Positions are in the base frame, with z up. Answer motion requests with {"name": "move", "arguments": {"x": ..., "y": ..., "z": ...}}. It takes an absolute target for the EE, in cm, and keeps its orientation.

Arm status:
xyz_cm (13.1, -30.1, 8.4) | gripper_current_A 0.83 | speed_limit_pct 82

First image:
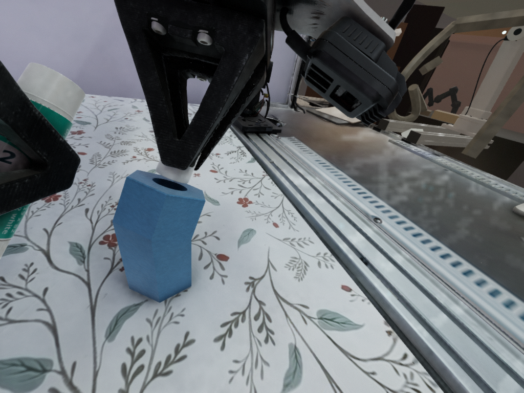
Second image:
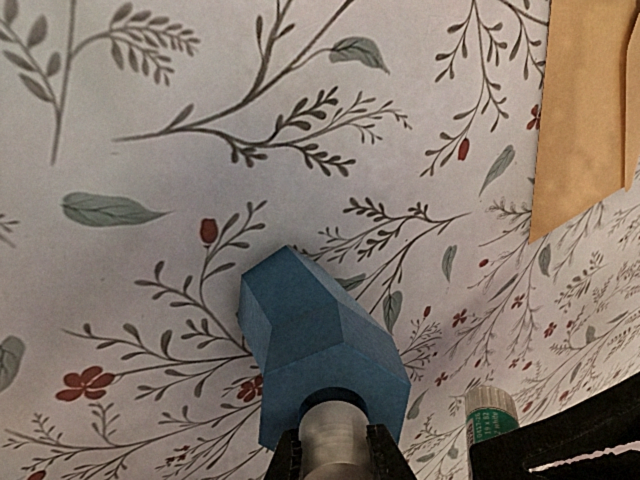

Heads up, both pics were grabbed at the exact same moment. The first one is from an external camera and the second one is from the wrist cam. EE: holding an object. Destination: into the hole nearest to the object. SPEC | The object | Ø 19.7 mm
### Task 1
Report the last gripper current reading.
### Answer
0.83 A
